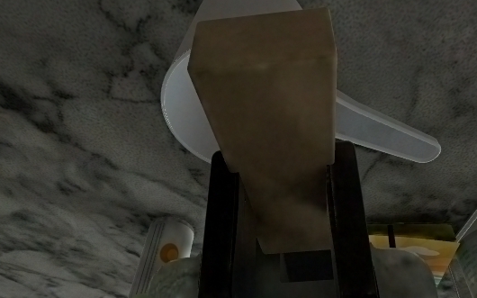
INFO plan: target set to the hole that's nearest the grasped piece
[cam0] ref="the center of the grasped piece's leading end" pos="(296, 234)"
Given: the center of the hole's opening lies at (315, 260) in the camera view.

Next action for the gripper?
Tilt the grasped piece's rear end 7° farther from the camera, pivoting on its leading end. Move the grasped piece 5.2 mm right and 7.7 mm closer to the camera. Then push it straight in.
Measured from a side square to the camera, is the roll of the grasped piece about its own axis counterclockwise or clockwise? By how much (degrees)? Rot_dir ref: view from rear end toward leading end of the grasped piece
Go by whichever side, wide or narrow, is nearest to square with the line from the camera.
clockwise, 7°
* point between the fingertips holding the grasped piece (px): (285, 165)
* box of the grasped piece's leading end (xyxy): [263, 214, 332, 255]
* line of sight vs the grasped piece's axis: 27°
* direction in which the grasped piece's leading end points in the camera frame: [0.09, 0.53, 0.84]
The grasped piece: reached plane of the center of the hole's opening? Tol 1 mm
no
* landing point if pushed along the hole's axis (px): (298, 244)
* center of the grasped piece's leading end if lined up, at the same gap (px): (314, 250)
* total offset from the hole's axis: 9.3 mm
